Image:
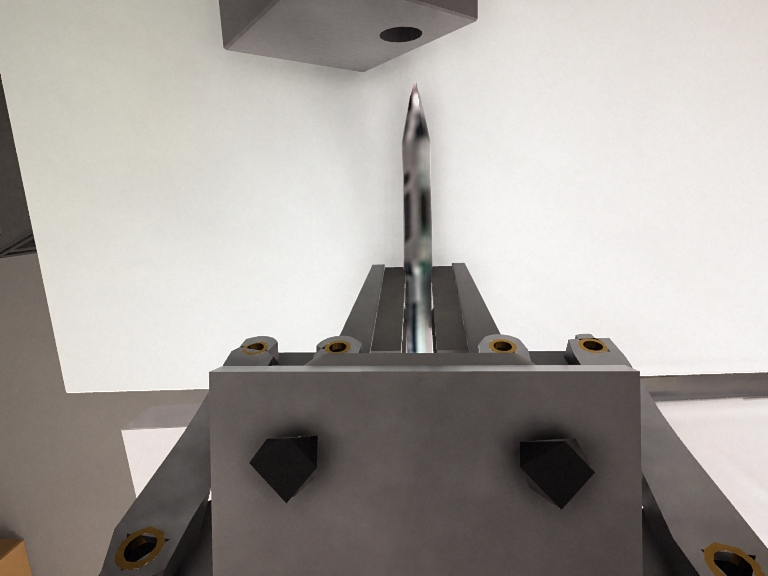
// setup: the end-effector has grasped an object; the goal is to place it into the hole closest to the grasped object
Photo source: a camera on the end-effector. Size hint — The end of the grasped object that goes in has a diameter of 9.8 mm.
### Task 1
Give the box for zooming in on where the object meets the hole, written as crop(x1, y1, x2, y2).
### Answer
crop(280, 0, 500, 220)
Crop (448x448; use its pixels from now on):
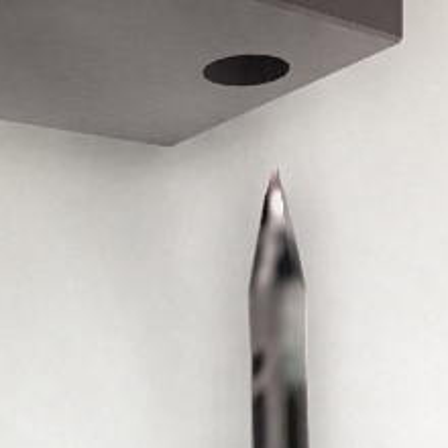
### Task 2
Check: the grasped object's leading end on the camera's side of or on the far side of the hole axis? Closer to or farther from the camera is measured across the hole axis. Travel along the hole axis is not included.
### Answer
far side
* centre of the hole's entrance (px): (246,71)
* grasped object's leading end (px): (275,169)
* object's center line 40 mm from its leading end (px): (278,420)
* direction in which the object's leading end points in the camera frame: [-0.03, -0.98, -0.19]
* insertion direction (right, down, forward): [-0.04, -0.98, -0.19]
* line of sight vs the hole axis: 72°
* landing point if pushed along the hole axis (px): (273,108)
